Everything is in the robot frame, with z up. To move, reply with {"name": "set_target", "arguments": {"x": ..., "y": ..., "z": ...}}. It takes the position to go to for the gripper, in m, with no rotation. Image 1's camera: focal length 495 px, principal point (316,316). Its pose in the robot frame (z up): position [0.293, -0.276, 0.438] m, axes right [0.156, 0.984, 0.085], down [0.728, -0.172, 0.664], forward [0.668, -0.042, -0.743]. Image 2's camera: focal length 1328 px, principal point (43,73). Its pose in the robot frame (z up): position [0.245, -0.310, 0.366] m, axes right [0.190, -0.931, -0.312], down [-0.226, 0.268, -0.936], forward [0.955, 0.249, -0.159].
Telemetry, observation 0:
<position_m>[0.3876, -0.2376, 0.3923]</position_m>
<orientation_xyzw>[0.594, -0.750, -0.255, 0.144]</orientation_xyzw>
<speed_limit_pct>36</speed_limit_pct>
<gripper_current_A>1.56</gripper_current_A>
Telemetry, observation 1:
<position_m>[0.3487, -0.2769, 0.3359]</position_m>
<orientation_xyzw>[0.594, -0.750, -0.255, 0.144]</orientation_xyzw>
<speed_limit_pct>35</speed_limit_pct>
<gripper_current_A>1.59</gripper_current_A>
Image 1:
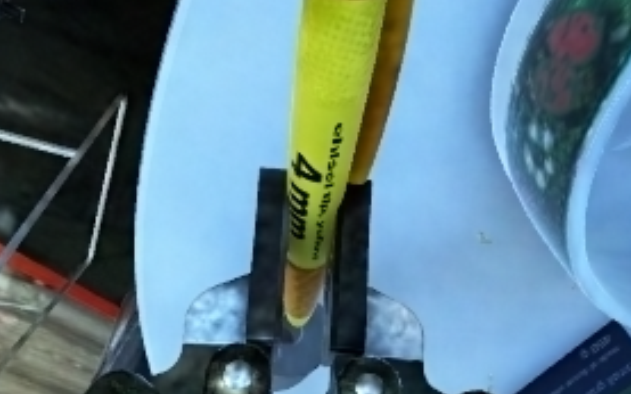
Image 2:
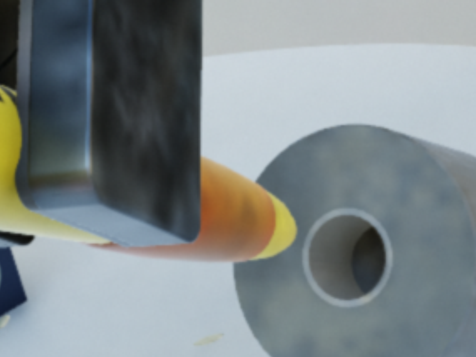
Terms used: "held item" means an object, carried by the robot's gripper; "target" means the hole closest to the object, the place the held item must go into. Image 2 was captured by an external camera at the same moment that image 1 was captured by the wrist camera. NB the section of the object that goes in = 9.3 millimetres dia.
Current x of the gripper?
0.3487 m

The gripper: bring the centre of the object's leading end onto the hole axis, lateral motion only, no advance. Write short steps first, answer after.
Now at [0.3487, -0.2769, 0.3359]
Move by [-0.0010, 0.0003, -0.0020]
x: 0.3487 - 0.0010 = 0.3477
y: -0.2769 + 0.0003 = -0.2766
z: 0.3359 - 0.0020 = 0.3339
Final answer: {"name": "set_target", "arguments": {"x": 0.3477, "y": -0.2766, "z": 0.3339}}

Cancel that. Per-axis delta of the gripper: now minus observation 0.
[-0.0389, -0.0393, -0.0564]
